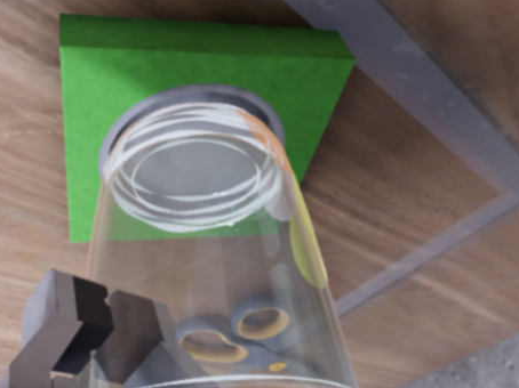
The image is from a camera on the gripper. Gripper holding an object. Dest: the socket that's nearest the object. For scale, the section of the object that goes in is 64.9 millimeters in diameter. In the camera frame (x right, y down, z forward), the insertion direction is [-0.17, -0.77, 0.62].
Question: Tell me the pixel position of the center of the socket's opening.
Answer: (193, 162)

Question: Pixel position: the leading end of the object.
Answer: (194, 154)

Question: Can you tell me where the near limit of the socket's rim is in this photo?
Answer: (176, 94)

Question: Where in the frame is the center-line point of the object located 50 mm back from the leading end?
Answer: (204, 281)

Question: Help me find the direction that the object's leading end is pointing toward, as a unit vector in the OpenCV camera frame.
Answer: [-0.06, -0.86, 0.50]

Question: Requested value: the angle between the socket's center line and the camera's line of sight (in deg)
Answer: 45 degrees

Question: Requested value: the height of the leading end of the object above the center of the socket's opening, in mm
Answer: 6.3 mm

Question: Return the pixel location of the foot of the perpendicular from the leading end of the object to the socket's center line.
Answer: (196, 173)

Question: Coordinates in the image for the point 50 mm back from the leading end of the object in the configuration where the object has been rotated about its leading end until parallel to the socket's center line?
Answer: (223, 267)

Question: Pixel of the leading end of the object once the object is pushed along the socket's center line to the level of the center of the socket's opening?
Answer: (191, 142)

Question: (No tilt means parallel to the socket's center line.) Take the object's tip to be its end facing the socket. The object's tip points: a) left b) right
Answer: b

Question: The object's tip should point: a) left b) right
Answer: a

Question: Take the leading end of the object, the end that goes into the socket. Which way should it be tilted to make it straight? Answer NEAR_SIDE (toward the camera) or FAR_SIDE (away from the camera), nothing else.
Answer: FAR_SIDE

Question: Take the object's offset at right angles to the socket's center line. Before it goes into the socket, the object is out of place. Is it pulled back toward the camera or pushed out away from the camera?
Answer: Pulled back

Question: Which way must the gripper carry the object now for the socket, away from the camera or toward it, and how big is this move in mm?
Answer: Away from the camera, 10.1 mm.

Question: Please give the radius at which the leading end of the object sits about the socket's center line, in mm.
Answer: 10.2 mm

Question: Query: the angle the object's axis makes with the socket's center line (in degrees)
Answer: 11 degrees
